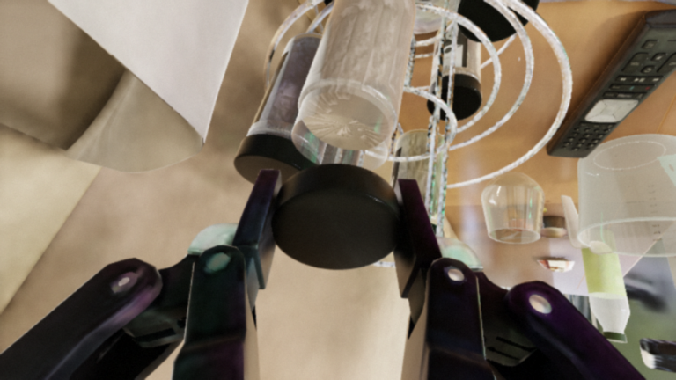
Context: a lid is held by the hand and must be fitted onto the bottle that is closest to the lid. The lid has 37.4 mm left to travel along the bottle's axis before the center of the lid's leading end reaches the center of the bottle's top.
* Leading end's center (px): [336, 210]
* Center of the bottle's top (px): [344, 124]
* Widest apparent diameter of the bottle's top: 89 px
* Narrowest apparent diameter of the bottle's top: 56 px
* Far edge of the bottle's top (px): [339, 148]
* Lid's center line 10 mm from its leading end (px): [336, 231]
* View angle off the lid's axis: 48.3°
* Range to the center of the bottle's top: 12.4 cm
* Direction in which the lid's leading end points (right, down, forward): [0.02, -0.70, 0.72]
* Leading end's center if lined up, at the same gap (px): [323, 204]
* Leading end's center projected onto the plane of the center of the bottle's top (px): [356, 130]
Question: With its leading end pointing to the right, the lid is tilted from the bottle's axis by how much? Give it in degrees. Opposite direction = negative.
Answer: -8.1
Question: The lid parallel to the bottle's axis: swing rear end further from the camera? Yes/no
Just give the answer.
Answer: Yes
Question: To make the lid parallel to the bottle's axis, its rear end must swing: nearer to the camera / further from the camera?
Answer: Further
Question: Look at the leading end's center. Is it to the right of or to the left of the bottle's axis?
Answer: Right
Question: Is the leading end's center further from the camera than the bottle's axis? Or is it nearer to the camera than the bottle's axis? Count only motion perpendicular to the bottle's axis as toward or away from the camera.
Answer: Further
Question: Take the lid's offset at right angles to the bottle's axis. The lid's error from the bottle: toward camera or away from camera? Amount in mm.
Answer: Away from camera, 2 mm.
